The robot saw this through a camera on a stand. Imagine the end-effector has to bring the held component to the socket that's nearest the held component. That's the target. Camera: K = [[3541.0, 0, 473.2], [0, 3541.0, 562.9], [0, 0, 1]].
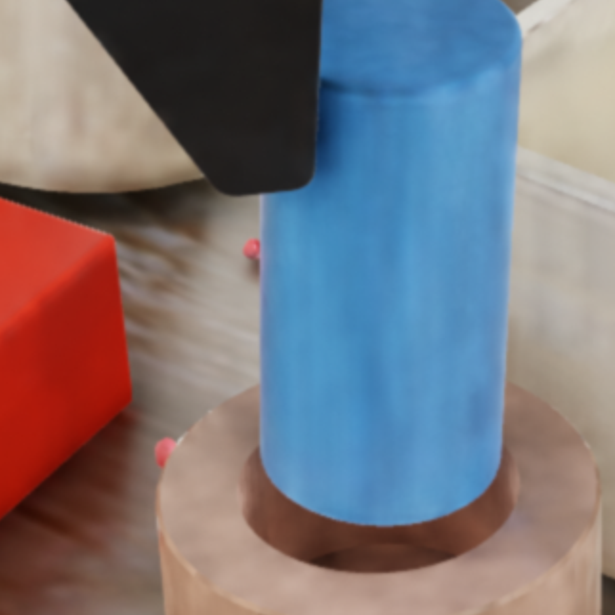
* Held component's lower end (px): (380, 455)
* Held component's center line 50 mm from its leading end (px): (392, 102)
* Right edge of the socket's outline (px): (519, 479)
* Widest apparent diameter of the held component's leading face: 240 px
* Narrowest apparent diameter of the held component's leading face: 141 px
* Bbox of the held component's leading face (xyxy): [260, 386, 499, 528]
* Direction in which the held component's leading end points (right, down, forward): [-0.04, 0.79, 0.61]
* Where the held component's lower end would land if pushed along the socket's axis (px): (381, 484)

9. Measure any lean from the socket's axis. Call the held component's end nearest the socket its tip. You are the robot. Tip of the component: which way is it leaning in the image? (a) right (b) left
b

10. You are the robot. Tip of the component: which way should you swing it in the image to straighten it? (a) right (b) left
a
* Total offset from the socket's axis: 0 mm
